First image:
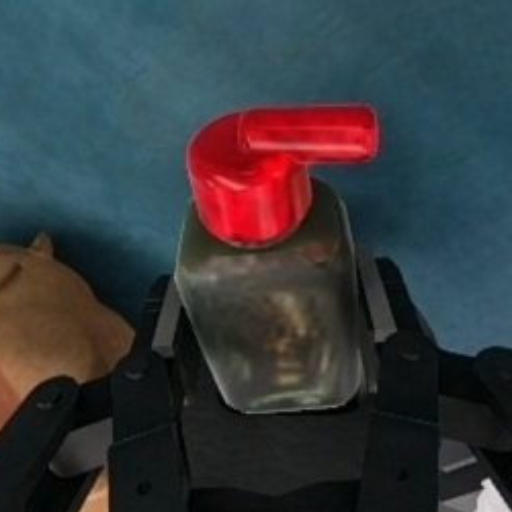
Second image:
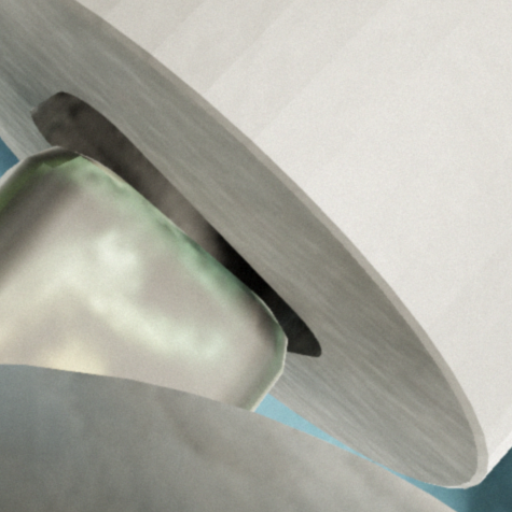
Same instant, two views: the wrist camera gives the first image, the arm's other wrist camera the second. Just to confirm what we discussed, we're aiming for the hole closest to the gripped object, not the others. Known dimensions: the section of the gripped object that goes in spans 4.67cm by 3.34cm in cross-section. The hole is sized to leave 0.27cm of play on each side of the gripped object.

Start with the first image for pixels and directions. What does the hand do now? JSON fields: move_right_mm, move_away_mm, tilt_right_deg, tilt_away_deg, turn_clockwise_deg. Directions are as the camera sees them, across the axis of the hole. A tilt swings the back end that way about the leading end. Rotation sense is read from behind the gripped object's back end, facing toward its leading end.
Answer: {"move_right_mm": -0.2, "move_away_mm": 3.8, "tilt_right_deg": 5, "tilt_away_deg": 1, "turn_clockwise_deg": 2}
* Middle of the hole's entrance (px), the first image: [289, 359]
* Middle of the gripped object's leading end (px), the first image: [290, 364]
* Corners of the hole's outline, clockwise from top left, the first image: [223, 314], [356, 312], [370, 414], [211, 415]
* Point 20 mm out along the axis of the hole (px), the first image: [287, 327]
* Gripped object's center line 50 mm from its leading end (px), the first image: [271, 275]
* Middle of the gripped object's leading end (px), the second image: [158, 242]
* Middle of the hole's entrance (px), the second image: [168, 227]
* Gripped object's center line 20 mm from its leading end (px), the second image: [71, 350]
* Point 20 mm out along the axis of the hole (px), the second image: [74, 325]
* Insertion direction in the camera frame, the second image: [0.70, -0.70, 0.15]
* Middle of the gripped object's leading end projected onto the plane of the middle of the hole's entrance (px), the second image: [174, 225]
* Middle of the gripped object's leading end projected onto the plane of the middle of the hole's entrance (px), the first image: [290, 370]
